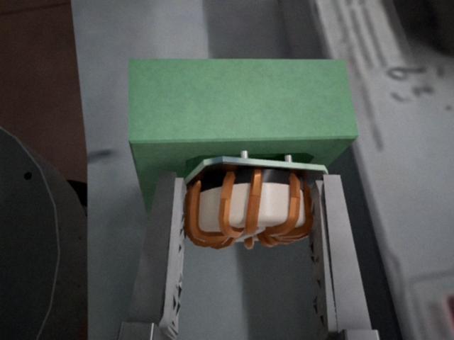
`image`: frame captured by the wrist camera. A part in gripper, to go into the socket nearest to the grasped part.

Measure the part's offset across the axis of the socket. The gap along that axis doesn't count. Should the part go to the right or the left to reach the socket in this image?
The left
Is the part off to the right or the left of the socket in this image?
The right
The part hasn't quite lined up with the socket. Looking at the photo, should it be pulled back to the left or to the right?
It should be pulled back to the left.
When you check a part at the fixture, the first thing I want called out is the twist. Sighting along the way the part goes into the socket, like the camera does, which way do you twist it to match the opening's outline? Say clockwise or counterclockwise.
counterclockwise
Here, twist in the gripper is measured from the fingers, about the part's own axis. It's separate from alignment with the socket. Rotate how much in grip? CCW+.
+24.1°
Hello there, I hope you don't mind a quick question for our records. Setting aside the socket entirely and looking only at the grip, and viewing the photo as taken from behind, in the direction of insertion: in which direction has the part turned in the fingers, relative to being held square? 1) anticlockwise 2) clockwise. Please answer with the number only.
2
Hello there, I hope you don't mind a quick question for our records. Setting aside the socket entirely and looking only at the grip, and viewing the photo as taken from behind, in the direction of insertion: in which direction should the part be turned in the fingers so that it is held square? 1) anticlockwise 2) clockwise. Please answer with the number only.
1
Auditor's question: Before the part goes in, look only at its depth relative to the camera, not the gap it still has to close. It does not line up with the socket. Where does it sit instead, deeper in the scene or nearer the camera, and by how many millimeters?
Nearer the camera, 12 mm
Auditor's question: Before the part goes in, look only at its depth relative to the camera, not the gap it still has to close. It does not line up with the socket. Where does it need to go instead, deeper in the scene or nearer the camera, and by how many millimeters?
Deeper in the scene, 12 mm
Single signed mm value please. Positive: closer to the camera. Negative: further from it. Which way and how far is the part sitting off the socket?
12
